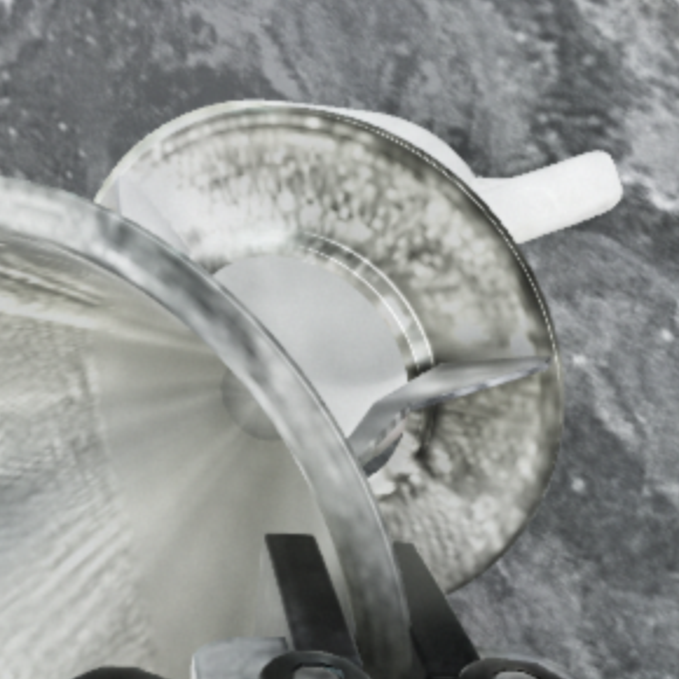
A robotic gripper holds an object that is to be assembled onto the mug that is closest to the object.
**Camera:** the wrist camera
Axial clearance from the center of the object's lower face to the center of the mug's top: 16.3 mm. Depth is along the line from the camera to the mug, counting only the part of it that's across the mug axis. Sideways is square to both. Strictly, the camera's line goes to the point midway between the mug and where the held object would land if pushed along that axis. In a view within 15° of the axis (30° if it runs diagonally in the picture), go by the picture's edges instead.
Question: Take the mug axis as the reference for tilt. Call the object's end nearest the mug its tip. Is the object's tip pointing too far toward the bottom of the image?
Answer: No
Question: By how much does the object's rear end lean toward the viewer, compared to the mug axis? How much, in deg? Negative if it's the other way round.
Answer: -11
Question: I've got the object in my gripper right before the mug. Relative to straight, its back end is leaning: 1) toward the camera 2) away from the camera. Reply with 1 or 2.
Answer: 2
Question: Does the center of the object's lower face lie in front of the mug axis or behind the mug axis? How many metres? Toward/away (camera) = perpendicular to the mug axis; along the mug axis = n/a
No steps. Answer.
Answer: 0.0072 m in front
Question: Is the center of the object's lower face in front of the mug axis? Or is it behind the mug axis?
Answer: in front
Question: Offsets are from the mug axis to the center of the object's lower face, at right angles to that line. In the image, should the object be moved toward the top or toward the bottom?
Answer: Top
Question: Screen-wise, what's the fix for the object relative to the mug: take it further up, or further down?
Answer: Take it further up on the screen.
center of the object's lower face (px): (291, 375)
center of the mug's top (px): (247, 304)
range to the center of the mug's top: 25.1 cm
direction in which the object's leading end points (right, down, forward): [0.52, -0.35, 0.78]
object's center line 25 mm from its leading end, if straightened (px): (247, 405)
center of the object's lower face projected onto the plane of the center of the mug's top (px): (316, 358)
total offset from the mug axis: 0.0180 m
